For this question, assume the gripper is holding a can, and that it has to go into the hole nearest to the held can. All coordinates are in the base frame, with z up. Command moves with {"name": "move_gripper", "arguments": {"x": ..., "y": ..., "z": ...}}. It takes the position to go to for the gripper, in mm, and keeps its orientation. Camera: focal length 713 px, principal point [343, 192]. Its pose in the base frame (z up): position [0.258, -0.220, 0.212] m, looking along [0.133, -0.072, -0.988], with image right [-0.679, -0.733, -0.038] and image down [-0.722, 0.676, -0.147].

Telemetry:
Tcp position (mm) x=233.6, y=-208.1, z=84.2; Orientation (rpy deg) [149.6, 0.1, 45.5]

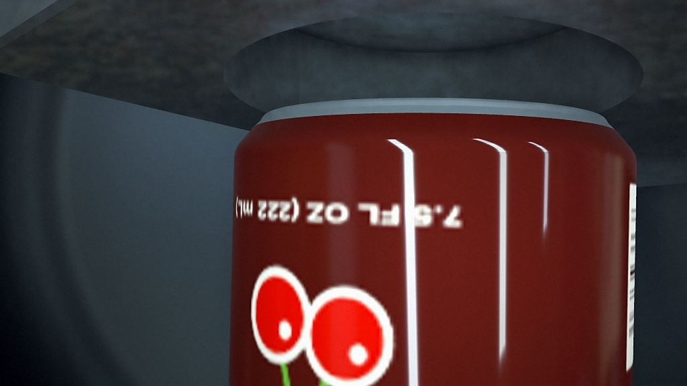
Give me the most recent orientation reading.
[149.6, 0.1, 45.5]

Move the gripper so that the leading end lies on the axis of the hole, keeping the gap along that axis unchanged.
{"name": "move_gripper", "arguments": {"x": 234.0, "y": -207.7, "z": 84.4}}

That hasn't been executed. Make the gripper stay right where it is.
{"name": "move_gripper", "arguments": {"x": 233.6, "y": -208.1, "z": 84.2}}
